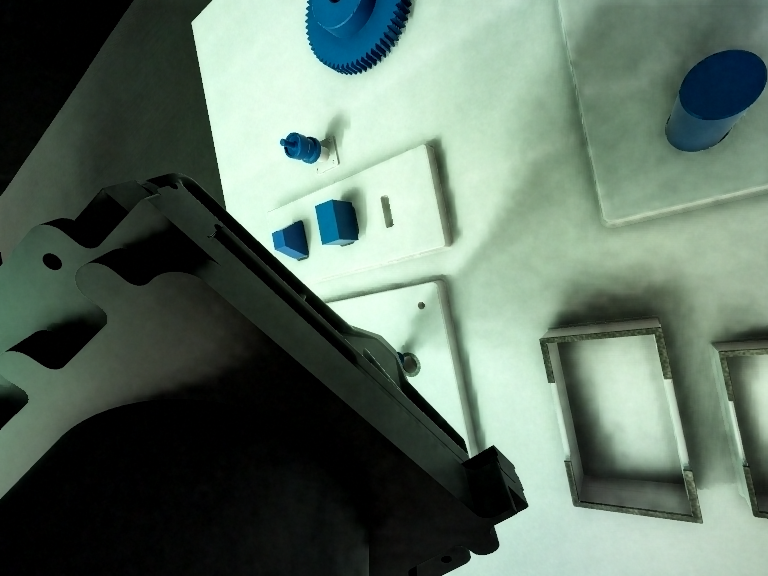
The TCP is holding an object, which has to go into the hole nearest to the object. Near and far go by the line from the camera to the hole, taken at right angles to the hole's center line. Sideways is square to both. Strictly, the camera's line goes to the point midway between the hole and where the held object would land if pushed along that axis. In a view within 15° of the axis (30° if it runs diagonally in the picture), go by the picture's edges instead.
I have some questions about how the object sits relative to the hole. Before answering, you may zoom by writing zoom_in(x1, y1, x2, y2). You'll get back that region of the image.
zoom_in(350, 310, 450, 410)
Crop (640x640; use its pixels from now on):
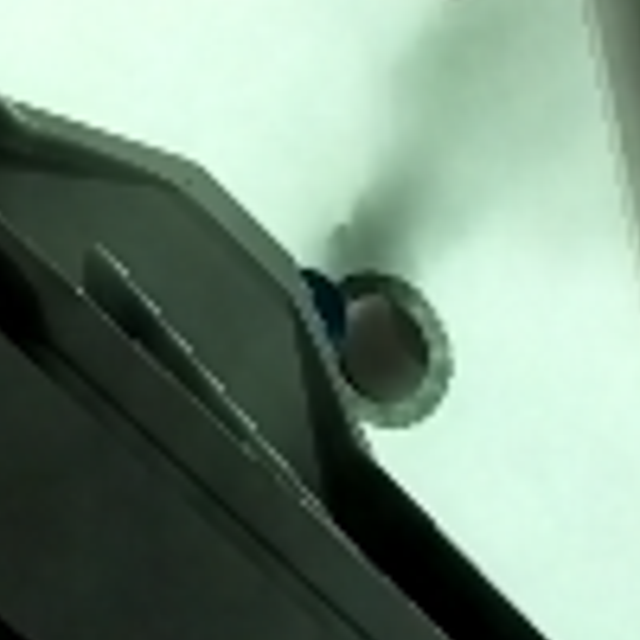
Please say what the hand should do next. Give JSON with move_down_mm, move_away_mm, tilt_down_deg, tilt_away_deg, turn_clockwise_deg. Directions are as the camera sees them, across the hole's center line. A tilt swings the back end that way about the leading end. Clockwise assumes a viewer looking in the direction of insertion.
{"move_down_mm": 5.1, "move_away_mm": -2.5, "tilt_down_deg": 10, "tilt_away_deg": 12, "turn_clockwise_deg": 0}
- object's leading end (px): (300, 318)
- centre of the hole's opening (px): (380, 350)
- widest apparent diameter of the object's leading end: 105 px
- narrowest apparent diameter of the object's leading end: 93 px
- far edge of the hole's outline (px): (339, 371)
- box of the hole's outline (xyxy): [333, 296, 429, 405]
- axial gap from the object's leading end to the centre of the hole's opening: 4.4 mm
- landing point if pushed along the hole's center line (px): (328, 304)
